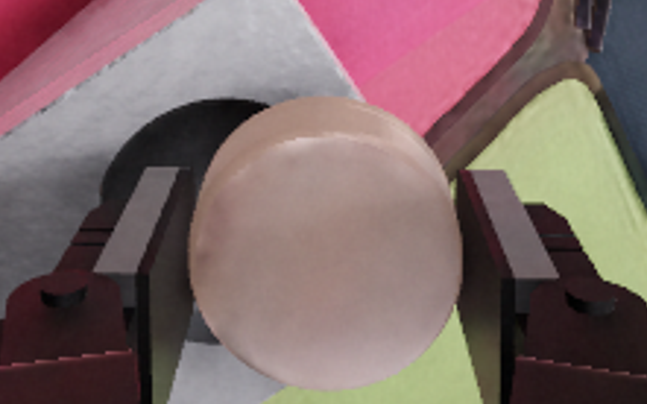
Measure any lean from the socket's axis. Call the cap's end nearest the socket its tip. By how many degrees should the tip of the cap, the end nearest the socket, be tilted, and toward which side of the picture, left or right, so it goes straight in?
7° to the left
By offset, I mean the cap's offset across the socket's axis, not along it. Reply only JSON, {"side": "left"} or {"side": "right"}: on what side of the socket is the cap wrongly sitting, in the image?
{"side": "right"}
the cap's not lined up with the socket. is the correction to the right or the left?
to the left
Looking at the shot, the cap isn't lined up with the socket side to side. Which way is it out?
Right
